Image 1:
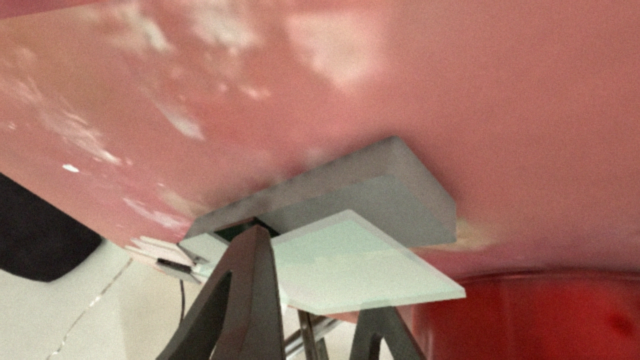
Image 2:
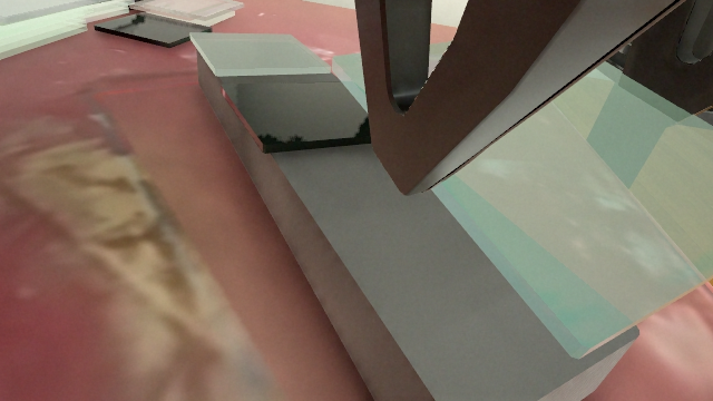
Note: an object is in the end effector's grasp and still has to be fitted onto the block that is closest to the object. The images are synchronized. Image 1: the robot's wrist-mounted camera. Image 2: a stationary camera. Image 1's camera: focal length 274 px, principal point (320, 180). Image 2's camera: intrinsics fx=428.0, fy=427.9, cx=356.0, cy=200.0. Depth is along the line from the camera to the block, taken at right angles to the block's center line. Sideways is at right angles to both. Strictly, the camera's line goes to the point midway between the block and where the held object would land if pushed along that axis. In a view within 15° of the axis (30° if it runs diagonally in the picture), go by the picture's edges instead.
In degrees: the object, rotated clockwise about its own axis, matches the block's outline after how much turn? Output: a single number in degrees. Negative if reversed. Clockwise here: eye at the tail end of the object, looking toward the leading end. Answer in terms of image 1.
0

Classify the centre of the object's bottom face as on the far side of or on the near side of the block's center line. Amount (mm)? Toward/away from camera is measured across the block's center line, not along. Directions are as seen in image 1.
Near side, 19.3 mm

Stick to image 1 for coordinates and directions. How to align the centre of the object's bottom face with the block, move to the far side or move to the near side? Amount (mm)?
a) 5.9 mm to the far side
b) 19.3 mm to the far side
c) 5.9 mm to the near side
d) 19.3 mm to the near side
b

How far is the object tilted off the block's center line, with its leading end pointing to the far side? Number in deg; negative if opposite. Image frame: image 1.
1

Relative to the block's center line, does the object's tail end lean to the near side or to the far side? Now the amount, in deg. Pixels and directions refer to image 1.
Near side, 1°
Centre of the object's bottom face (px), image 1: (329, 277)
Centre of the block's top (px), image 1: (342, 227)
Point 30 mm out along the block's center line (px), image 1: (328, 286)
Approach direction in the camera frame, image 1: [0.27, -0.76, 0.59]
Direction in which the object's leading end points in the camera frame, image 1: [0.09, -0.78, 0.62]
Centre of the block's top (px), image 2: (426, 229)
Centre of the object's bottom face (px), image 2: (555, 135)
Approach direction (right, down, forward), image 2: [-0.15, 0.82, 0.56]
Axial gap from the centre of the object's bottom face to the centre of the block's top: 32.2 mm
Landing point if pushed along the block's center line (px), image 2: (502, 252)
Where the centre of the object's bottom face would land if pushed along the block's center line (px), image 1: (347, 207)
